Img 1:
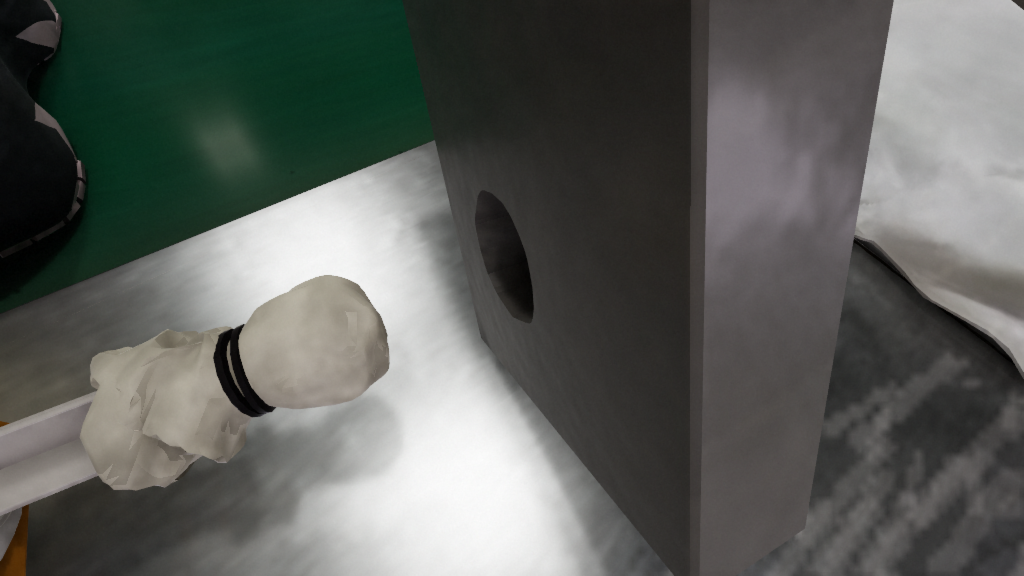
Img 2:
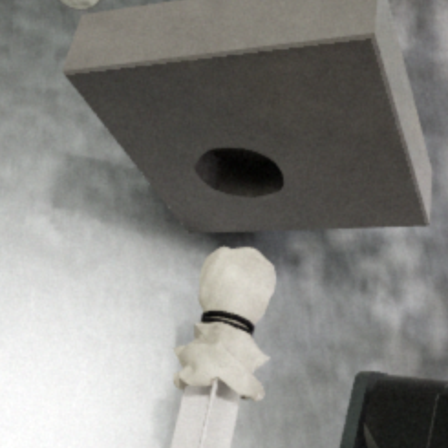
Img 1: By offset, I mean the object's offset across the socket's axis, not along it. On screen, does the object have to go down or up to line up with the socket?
Up
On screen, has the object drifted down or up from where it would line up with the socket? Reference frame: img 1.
Down
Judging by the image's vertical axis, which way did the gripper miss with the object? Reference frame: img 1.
Down
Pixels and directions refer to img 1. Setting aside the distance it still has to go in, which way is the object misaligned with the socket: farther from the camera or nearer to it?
Nearer
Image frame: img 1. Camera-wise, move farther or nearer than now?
Farther
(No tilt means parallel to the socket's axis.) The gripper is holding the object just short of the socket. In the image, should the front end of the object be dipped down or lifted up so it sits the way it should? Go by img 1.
down
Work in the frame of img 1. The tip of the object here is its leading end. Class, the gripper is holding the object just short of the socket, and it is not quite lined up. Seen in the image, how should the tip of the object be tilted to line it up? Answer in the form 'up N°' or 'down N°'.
down 3°
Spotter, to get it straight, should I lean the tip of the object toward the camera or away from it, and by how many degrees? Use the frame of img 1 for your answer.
Away from the camera, 7°
